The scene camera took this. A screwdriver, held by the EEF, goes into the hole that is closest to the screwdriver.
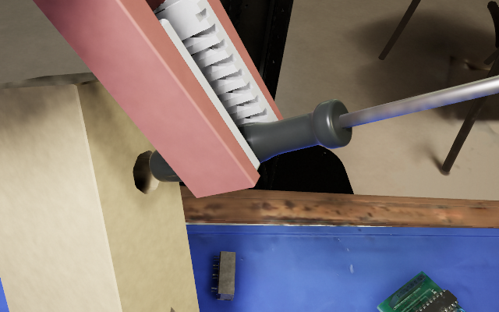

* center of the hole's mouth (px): (147, 172)
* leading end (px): (158, 166)
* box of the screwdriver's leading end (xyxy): [146, 150, 170, 182]
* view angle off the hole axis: 49 degrees
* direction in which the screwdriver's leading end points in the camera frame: [-0.79, 0.18, 0.59]
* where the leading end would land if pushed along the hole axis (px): (144, 165)

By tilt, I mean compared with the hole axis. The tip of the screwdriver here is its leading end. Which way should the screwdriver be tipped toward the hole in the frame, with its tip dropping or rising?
rising

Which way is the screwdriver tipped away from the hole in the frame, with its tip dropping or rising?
dropping

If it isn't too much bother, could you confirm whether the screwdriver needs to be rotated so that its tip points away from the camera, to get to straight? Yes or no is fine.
No

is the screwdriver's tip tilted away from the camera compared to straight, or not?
yes

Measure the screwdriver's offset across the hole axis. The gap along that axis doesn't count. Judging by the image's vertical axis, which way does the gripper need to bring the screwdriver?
Down

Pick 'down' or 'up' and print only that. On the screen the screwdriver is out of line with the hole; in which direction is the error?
up

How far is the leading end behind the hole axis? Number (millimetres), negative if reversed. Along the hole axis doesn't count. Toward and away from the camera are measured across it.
-1.8

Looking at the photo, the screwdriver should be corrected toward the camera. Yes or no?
No
